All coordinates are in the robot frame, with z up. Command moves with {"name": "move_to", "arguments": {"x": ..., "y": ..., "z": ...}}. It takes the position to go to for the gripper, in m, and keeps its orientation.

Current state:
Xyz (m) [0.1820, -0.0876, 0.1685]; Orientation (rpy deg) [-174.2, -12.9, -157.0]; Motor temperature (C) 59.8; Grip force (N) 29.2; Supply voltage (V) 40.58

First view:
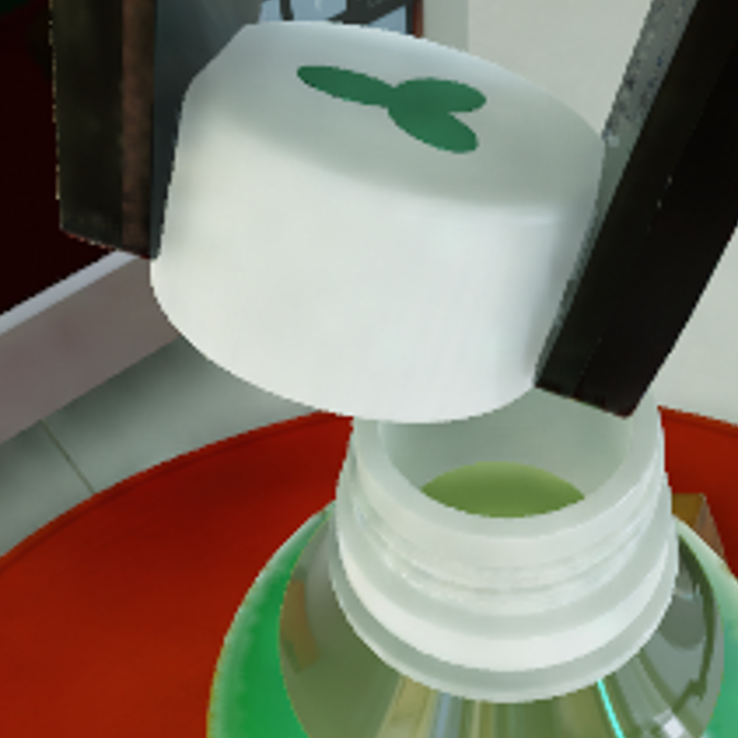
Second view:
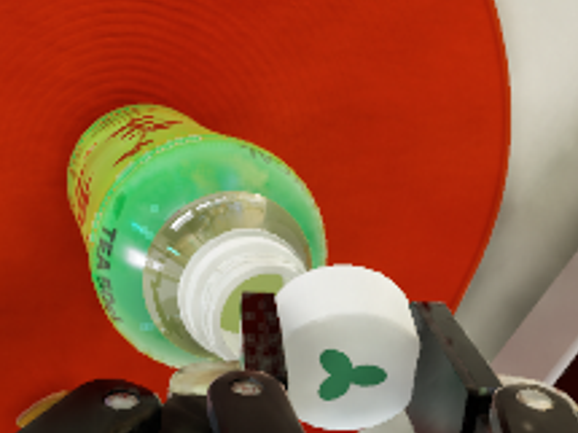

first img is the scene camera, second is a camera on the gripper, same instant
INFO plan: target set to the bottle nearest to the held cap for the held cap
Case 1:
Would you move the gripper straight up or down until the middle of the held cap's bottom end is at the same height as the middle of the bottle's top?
{"name": "move_to", "arguments": {"x": 0.1820, "y": -0.0876, "z": 0.1552}}

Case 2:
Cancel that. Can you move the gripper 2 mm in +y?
{"name": "move_to", "arguments": {"x": 0.1820, "y": -0.0856, "z": 0.1685}}
